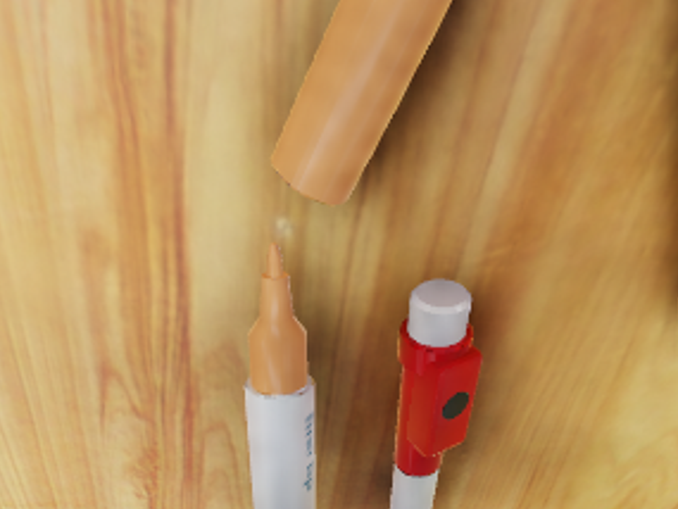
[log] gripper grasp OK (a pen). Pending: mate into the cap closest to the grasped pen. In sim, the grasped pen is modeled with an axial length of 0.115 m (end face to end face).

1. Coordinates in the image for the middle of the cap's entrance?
(309, 180)
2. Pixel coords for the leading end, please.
(273, 243)
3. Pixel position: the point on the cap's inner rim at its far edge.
(314, 168)
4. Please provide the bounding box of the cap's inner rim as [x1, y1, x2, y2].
[275, 158, 341, 203]
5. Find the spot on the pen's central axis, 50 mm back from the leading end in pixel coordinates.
(283, 496)
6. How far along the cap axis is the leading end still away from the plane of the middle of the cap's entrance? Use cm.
1.08 cm
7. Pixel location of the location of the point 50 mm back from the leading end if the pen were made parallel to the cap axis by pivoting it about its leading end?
(177, 446)
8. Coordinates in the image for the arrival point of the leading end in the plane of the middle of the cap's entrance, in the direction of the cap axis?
(303, 179)
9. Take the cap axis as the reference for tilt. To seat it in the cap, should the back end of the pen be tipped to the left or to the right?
left
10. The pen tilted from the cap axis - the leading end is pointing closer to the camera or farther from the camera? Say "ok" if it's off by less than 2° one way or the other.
Farther
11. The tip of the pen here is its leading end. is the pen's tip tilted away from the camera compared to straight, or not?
yes
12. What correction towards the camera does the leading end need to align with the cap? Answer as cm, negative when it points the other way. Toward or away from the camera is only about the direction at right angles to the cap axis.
-0.08
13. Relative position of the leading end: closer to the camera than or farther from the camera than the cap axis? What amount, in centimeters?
Closer, 0.08 cm
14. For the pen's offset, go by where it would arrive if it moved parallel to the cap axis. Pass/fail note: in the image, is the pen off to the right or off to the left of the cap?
Off to the left
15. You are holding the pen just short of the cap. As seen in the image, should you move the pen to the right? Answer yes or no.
Yes
